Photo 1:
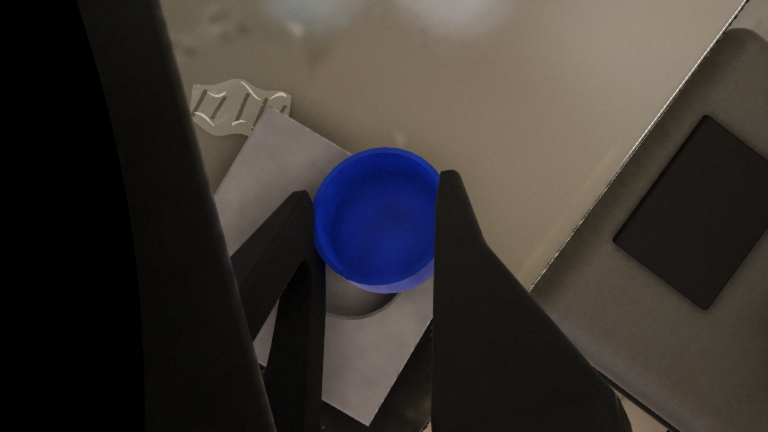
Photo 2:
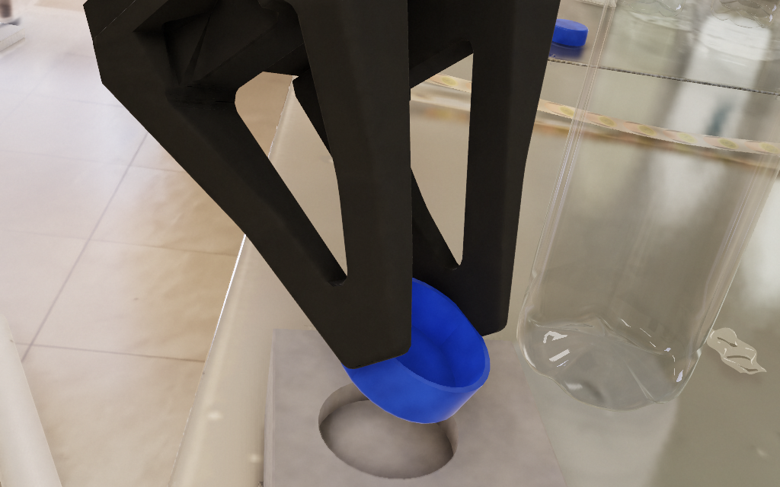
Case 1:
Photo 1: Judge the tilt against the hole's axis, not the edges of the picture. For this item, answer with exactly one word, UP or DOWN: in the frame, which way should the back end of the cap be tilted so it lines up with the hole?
DOWN
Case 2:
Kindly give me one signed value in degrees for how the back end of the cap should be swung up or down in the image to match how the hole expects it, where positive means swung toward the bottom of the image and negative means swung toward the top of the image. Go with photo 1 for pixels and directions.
+17°
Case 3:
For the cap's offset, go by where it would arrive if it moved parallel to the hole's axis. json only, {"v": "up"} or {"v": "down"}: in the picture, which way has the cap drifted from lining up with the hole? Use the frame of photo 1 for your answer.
{"v": "up"}
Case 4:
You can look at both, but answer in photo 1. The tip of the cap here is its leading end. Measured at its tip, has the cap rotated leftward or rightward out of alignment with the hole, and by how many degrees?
Rightward, 15°
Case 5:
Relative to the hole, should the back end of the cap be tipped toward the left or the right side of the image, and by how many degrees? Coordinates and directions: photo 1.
Toward the right side, 15 degrees
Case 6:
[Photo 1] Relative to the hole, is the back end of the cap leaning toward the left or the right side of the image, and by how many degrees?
Toward the left side, 15 degrees
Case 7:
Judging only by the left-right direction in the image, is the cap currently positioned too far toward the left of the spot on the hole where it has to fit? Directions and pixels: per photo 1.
No
